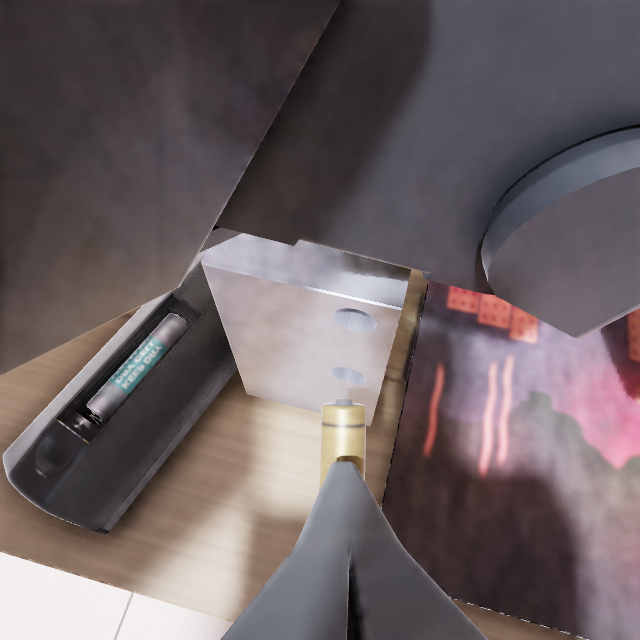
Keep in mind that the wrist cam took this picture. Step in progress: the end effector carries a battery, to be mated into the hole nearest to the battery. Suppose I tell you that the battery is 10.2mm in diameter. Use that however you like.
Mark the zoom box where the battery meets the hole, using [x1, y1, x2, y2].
[270, 290, 480, 500]
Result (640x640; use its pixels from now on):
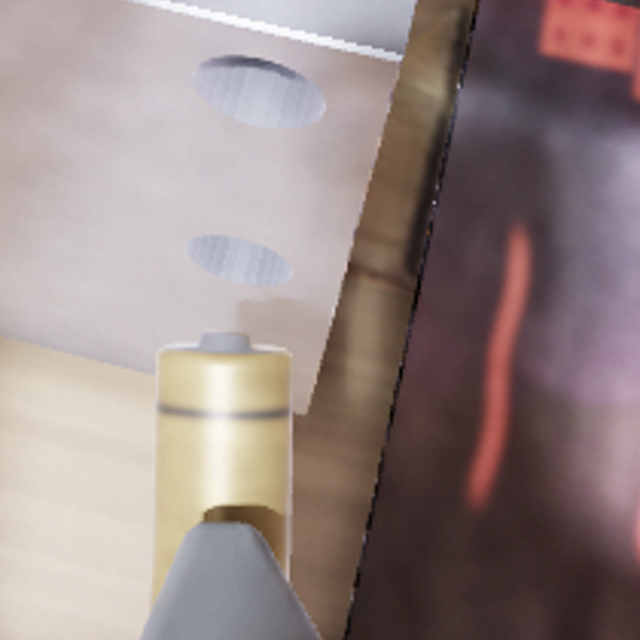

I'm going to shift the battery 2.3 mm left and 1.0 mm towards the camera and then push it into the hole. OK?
No. Tilt the battery's rear end 14° left and 25° towards the camera, pivoting on its leading end. Then make that move, and guide it straight in.

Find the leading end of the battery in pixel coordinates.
(225, 333)

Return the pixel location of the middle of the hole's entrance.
(258, 93)

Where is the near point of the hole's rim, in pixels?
(266, 59)

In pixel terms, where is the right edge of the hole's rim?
(324, 111)

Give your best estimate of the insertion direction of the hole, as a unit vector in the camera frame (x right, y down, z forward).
[0.26, -0.84, 0.47]

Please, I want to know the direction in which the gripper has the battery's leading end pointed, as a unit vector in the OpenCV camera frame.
[0.03, -1.00, 0.07]

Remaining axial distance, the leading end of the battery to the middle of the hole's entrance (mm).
20.0 mm

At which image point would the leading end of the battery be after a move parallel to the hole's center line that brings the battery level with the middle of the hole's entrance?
(284, 106)
